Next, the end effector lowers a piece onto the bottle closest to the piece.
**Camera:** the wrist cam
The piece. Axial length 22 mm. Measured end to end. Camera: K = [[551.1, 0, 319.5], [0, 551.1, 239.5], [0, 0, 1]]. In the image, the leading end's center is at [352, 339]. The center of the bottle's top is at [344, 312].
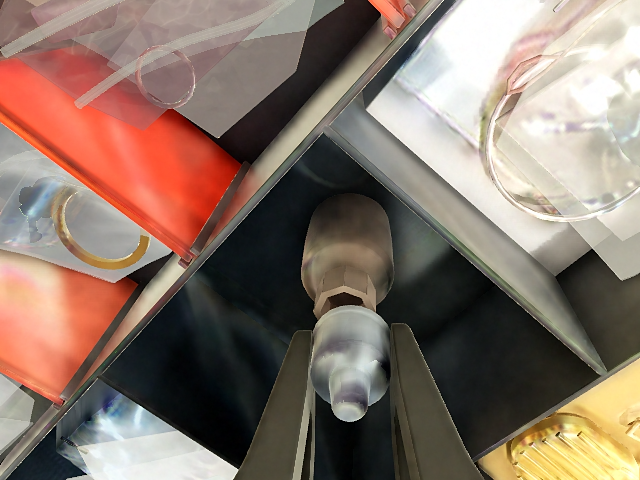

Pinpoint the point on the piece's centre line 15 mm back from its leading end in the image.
[350, 385]
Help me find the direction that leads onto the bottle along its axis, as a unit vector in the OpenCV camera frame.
[0.09, -0.46, 0.88]
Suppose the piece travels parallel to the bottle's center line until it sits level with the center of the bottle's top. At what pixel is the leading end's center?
[352, 336]
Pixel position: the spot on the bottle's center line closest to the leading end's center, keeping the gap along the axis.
[344, 315]
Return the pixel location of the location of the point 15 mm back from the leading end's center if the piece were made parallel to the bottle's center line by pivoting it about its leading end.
[349, 390]
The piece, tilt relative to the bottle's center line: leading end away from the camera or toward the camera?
Away
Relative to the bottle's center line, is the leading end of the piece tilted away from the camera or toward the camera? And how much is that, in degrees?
4° away
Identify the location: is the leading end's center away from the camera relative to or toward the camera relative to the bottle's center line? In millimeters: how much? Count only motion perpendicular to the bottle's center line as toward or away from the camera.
5.9 mm away
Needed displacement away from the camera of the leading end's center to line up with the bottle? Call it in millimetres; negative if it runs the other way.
-5.9
